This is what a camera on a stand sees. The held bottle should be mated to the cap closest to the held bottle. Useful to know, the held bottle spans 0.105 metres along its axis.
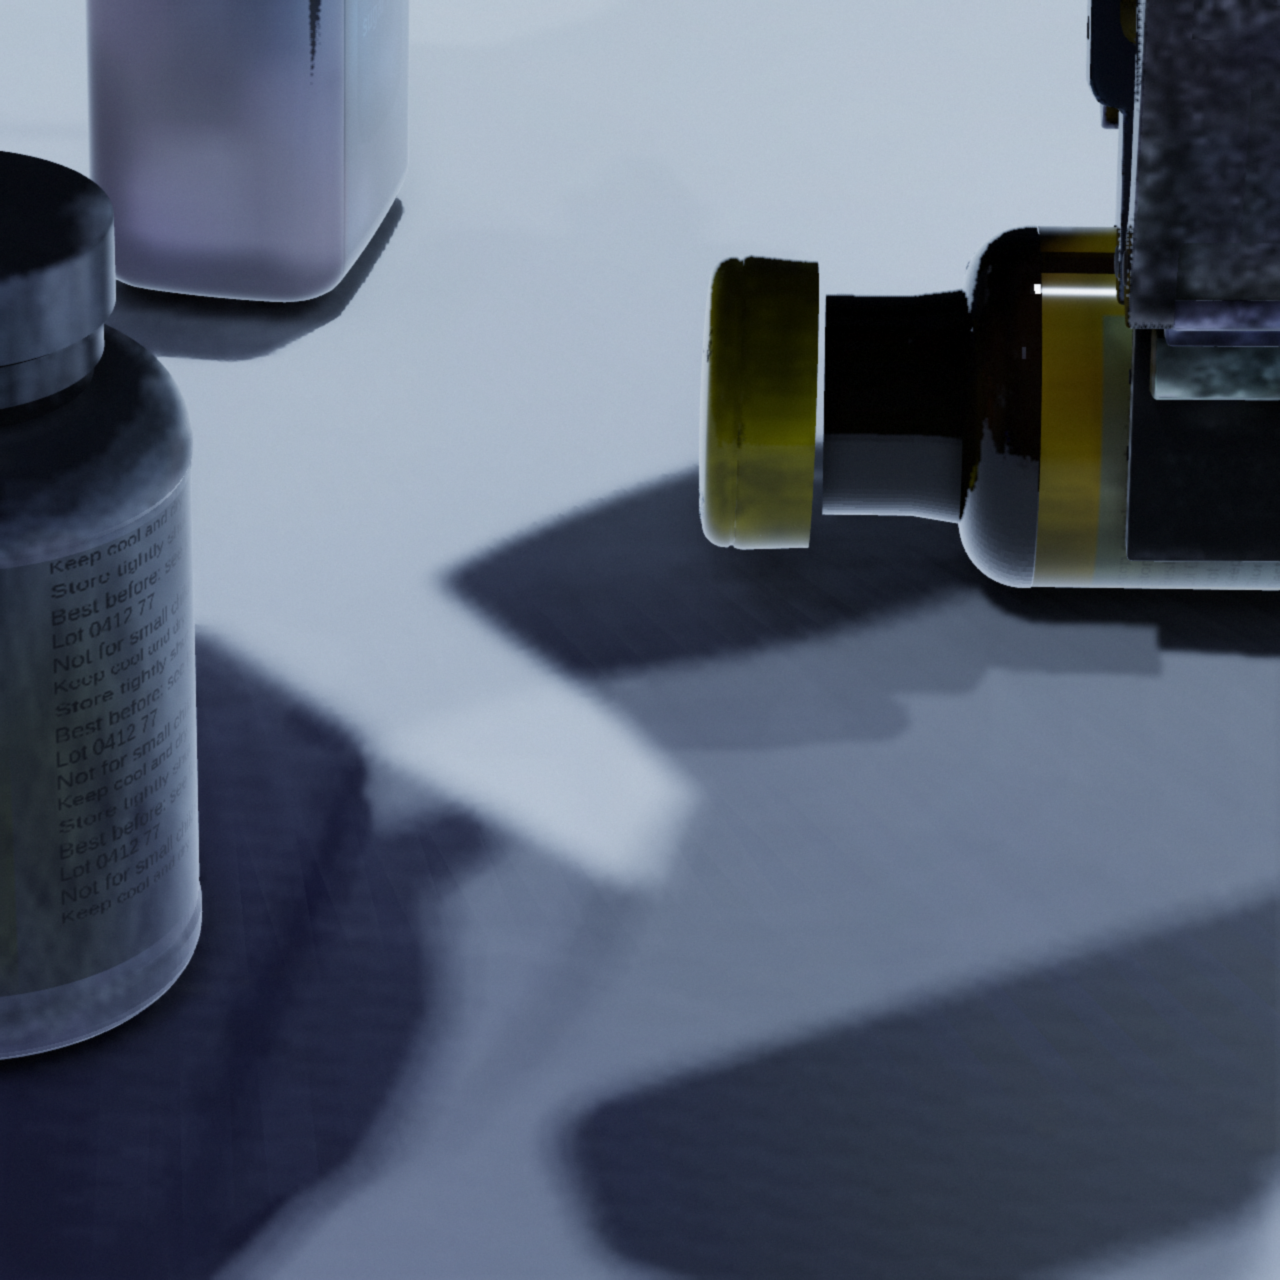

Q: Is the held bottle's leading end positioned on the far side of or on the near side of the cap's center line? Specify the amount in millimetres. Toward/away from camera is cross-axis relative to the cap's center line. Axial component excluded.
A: Can't tell exactly from this view: somewhere between 7.0 mm to the near side and 15.0 mm to the far side. A closer look or another angle would help.
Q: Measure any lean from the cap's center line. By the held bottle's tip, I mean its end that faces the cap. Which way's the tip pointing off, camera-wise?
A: Away from the camera.
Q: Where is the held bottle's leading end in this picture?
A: (824, 403)
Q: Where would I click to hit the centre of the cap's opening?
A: (812, 404)
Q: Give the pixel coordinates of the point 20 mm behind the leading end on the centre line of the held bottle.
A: (968, 405)
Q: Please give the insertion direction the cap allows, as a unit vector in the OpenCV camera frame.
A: [-1.00, -0.03, 0.01]
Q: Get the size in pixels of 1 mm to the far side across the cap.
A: 0.2
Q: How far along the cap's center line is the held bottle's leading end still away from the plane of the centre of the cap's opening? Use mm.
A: 1.6 mm
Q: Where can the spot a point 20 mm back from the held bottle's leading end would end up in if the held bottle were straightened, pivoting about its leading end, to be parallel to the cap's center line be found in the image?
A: (968, 408)
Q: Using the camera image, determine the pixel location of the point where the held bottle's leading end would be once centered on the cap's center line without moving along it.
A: (824, 404)
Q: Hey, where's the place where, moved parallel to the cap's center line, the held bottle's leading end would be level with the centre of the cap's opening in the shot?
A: (812, 403)
